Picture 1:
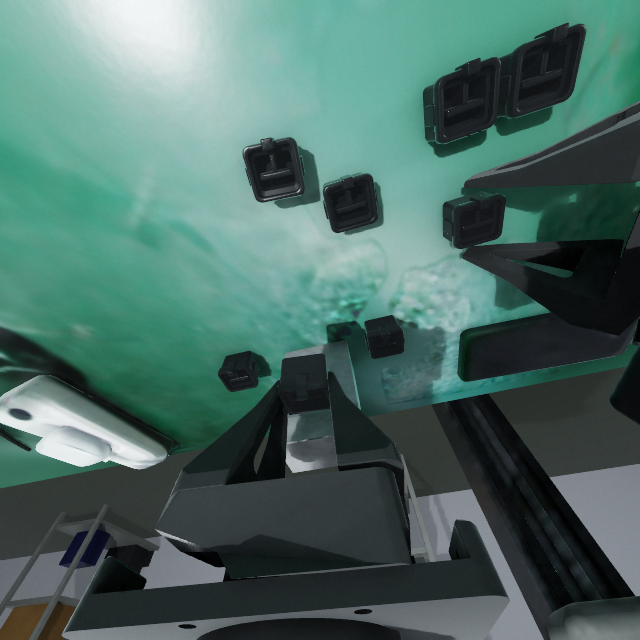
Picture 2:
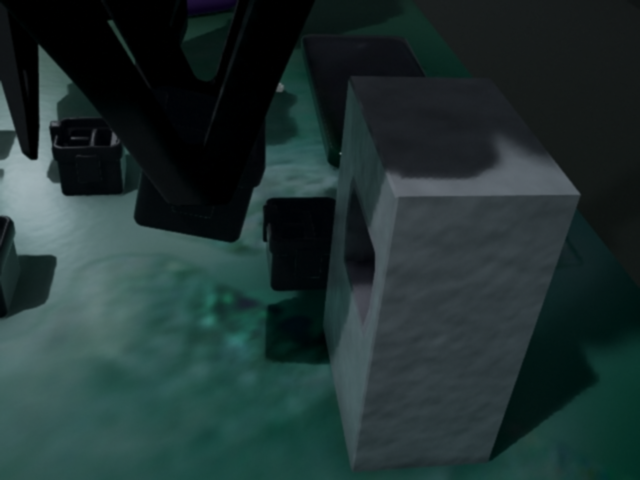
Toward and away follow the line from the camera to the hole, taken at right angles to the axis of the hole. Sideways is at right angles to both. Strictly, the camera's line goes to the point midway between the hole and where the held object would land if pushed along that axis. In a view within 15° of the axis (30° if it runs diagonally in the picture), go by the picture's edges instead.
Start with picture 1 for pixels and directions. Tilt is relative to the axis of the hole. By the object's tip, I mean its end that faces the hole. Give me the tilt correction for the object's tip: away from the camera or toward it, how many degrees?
Toward the camera, 13°

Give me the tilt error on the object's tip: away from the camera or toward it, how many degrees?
Away from the camera, 13°

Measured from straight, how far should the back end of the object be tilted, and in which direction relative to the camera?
13°, away from the camera

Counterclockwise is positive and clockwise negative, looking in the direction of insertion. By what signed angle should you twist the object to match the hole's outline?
+2°

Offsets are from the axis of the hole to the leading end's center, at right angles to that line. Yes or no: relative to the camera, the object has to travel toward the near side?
No

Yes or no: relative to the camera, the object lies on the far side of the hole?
No

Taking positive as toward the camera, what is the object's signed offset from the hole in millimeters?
+21.0 mm

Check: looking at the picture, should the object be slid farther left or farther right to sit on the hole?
Farther left

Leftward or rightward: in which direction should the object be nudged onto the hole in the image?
Leftward

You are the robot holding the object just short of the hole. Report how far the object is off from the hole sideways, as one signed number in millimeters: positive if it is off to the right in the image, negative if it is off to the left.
+3.1 mm
